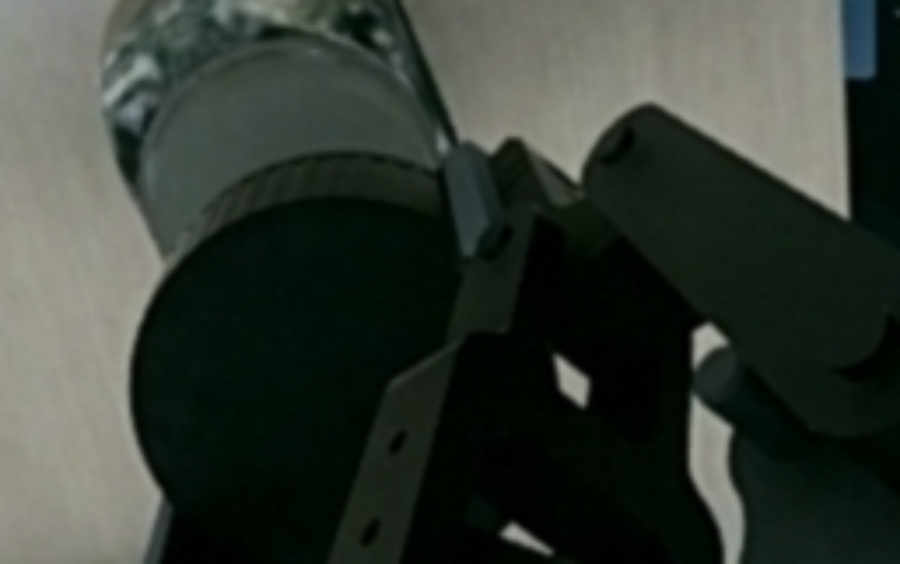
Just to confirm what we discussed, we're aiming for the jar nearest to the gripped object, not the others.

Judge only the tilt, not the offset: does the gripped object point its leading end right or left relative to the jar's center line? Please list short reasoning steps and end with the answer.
Leading end at (348, 335)
10 mm back along its center line: (345, 367)
If it were straight, that would be at (355, 375)
The difference has a component of 8.7 px left
At about 6.54 px/mm, that's 8.7 / 6.54 = 1.3 mm
Its rear end leans asin(1.3 / 10) = 7° that way, so its leading end points right
Answer: Right

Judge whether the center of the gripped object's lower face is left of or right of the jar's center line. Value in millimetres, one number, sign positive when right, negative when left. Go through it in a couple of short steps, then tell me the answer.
Leading end at (348, 335), jar at (295, 215)
Gap along the axis ≈ 35.5 mm
Pushed straight on, it lands at (326, 223)
Its miss has a component of 29.9 px right
Scale that way ≈ 5.17 px/mm
Offset = 29.9 / 5.17 = 5.8 mm
Answer: +5.8

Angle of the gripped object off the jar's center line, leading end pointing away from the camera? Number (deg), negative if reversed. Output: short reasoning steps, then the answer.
Leading end at (348, 335)
10 mm back along its center line: (345, 367)
If it were straight, that would be at (355, 375)
The difference has a component of 8.4 px towards the camera
At about 5.41 px/mm, that's 8.4 / 5.41 = 1.6 mm
Its rear end leans asin(1.6 / 10) = 9° that way, so its leading end points away from the camera
Answer: +9

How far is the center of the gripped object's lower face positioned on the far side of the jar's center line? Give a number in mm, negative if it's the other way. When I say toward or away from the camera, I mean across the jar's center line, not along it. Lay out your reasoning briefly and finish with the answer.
Leading end at (348, 335), jar at (295, 215)
Gap along the axis ≈ 35.5 mm
Pushed straight on, it lands at (326, 223)
Its miss has a component of 13.5 px away from the camera
Scale that way ≈ 4.54 px/mm
Offset = 13.5 / 4.54 = 3.0 mm
Answer: +3.0

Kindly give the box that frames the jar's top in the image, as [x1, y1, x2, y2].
[152, 85, 435, 335]

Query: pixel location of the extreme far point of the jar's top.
(315, 334)

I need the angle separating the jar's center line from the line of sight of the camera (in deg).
30

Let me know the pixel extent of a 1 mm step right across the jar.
5.2
